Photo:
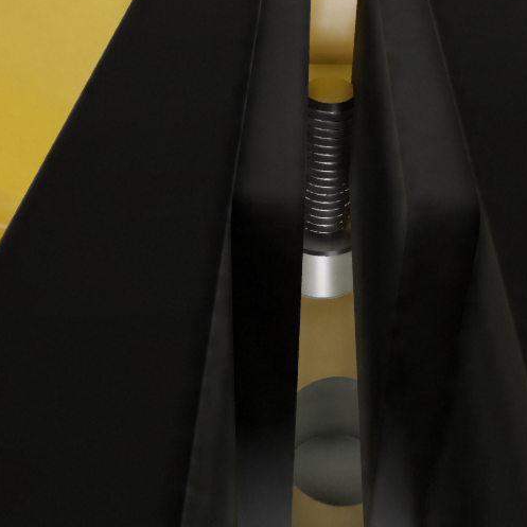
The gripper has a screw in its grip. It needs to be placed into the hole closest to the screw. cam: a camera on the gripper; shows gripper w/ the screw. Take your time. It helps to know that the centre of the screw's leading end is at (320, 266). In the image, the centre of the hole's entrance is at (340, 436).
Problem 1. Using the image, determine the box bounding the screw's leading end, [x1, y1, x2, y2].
[273, 233, 366, 302]

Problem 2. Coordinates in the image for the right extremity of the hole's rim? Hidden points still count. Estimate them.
(404, 442)

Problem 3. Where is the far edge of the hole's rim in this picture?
(343, 376)

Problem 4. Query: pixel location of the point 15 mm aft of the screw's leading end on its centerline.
(327, 142)

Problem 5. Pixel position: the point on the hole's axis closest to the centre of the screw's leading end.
(355, 262)

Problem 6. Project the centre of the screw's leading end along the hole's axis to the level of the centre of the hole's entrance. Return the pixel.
(310, 441)

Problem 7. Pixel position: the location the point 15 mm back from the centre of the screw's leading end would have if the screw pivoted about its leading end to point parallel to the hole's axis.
(327, 151)

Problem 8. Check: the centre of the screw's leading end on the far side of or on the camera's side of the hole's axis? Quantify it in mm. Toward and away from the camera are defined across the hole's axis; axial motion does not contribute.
1 mm to the camera's side

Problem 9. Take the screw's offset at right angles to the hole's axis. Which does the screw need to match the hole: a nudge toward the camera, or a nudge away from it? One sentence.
It needs a nudge away from the camera.

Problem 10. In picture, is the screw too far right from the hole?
No

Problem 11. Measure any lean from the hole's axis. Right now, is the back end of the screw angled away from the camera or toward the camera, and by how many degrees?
Away from the camera, 5 degrees

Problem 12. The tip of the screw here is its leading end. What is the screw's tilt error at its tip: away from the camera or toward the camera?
The tip is off by 5° toward the camera.
